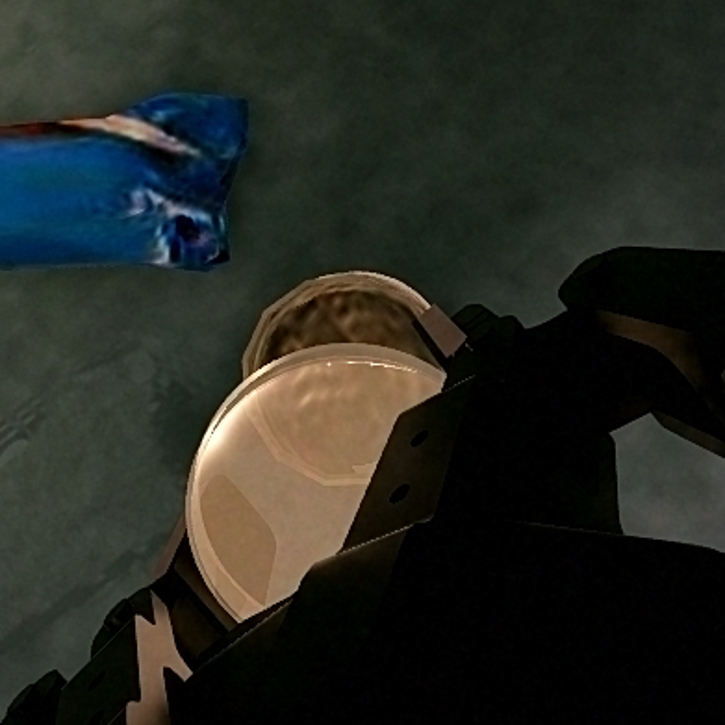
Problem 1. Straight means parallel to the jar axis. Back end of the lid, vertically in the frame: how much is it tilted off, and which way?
11°, down
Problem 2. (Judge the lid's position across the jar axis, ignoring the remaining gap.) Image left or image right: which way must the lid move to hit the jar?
Image left
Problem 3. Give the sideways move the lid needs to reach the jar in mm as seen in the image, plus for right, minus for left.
-6.2 mm
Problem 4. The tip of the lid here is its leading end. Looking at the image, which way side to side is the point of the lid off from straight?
Left
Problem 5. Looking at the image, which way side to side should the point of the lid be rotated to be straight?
Right
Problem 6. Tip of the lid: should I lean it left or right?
Right.
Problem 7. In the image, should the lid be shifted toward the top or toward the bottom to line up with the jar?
Toward the top
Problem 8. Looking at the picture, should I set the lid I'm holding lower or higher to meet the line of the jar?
higher
